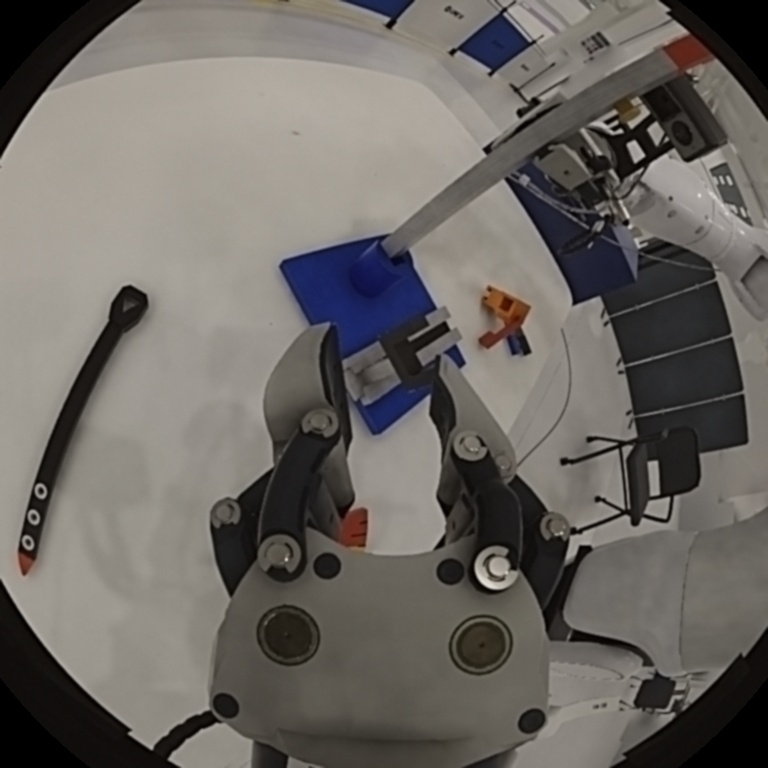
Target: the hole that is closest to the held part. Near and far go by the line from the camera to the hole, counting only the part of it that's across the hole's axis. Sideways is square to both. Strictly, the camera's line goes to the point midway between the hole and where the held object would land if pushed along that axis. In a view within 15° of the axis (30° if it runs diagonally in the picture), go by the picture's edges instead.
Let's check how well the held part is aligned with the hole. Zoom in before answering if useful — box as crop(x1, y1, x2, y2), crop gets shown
crop(340, 200, 440, 300)
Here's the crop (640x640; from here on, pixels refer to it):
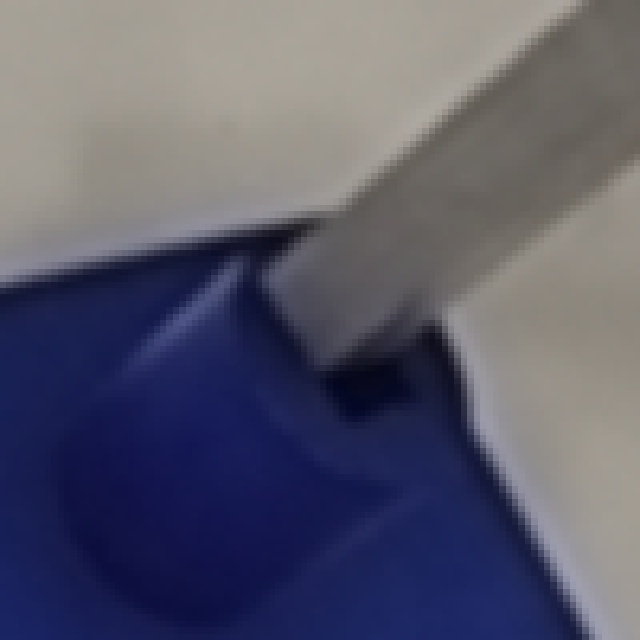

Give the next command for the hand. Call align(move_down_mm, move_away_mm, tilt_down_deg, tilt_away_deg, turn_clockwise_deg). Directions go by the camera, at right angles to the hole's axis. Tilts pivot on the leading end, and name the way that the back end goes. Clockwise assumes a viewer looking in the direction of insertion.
align(6.1, 1.0, 0, -2, 1)

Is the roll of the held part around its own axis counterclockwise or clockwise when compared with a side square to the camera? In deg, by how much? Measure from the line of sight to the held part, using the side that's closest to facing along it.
clockwise, 16°

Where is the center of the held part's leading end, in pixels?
[324, 317]

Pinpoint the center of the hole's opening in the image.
[357, 357]

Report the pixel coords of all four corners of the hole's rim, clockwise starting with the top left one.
[284, 314], [366, 294], [427, 398], [347, 423]

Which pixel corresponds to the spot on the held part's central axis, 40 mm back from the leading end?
[551, 130]

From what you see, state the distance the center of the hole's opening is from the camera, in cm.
25.9 cm

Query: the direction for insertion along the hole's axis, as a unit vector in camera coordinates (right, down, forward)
[-0.58, 0.22, 0.79]

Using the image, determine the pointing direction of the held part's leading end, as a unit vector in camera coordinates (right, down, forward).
[-0.59, 0.25, 0.77]

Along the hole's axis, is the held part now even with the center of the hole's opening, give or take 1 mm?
yes

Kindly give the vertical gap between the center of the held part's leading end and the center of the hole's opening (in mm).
0.9 mm

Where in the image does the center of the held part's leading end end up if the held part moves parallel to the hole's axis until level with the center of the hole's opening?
[319, 321]

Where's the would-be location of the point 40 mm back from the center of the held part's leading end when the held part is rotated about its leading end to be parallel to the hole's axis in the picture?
[548, 136]
